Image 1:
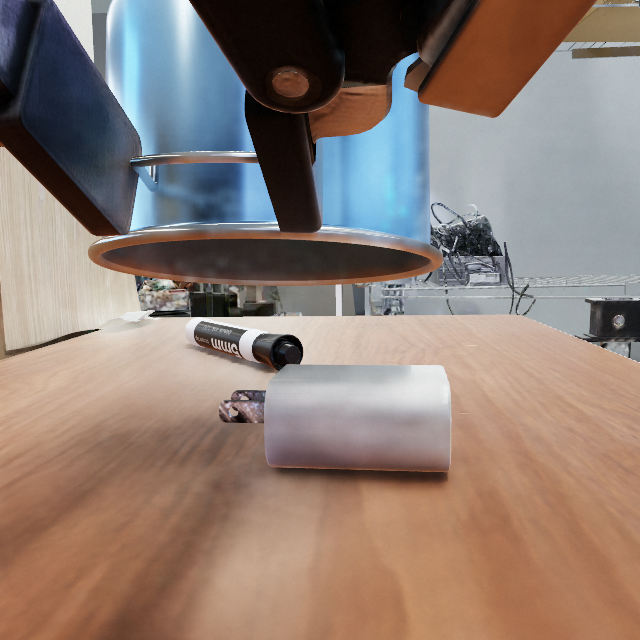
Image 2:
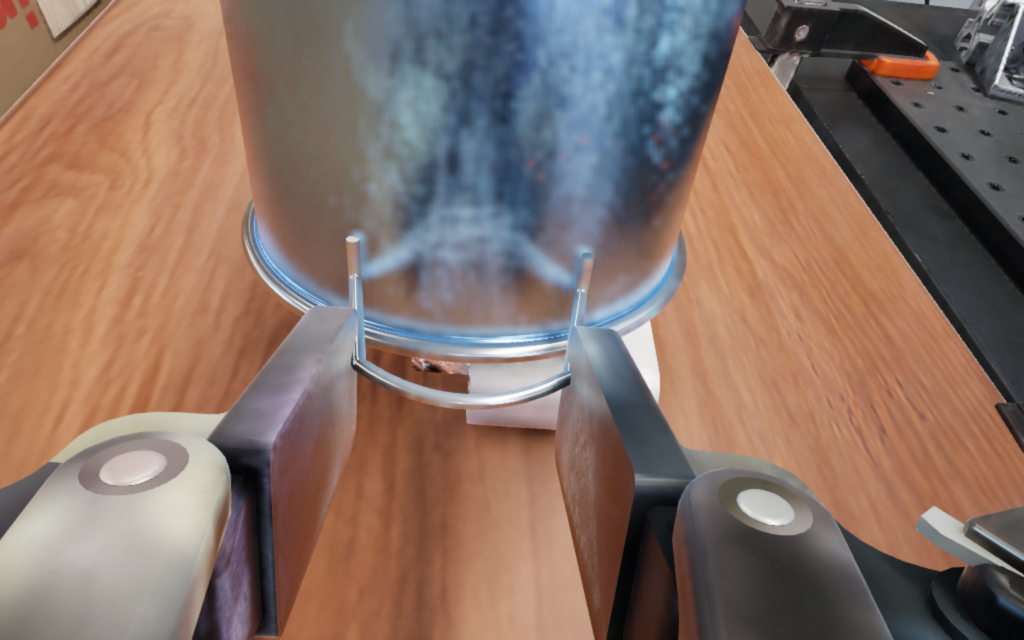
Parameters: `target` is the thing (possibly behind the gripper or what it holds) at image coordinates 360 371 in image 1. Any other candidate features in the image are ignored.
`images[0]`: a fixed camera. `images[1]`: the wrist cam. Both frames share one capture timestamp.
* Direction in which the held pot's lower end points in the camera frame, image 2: [-0.10, 0.79, 0.61]
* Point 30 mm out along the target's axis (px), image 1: [359, 263]
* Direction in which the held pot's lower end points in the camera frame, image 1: [0.00, 1.00, -0.05]
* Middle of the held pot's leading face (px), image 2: [471, 221]
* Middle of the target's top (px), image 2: [565, 328]
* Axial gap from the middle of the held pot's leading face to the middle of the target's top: 29 mm
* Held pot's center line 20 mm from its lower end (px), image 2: [477, 136]
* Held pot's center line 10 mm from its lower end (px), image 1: [270, 233]
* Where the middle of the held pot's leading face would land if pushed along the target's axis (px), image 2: [465, 309]

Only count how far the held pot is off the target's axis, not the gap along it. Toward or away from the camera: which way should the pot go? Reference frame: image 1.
Toward the camera

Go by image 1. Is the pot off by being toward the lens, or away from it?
Away from the lens, 8 mm.
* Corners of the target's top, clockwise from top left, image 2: [476, 281], [648, 295], [663, 381], [469, 366]

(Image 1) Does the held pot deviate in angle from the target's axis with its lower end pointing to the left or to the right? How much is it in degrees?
1° left
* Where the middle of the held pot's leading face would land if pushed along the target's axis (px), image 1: [272, 368]
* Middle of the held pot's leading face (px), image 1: [269, 268]
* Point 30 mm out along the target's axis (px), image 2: [586, 238]

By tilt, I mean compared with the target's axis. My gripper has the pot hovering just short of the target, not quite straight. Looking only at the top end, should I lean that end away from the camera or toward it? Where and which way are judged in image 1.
Toward the camera.
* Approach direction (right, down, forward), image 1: [0.01, 0.99, 0.10]
